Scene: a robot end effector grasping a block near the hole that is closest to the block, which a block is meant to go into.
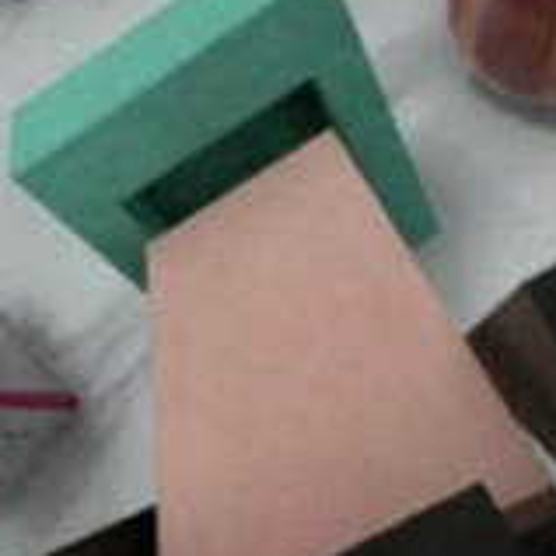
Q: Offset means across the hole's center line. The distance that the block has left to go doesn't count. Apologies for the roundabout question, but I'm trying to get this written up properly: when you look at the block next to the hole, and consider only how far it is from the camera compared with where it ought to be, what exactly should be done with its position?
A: Move it closer to the camera
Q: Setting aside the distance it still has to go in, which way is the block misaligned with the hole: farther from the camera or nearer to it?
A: Farther
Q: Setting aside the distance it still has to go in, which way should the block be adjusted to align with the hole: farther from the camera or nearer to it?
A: Nearer
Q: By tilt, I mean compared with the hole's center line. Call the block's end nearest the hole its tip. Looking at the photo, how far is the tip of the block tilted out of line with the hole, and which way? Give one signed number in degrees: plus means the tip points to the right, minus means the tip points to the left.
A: 5°
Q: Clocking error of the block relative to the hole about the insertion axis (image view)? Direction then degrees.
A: CCW 2 deg
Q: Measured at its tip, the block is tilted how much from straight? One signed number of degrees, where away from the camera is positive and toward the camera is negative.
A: +5°
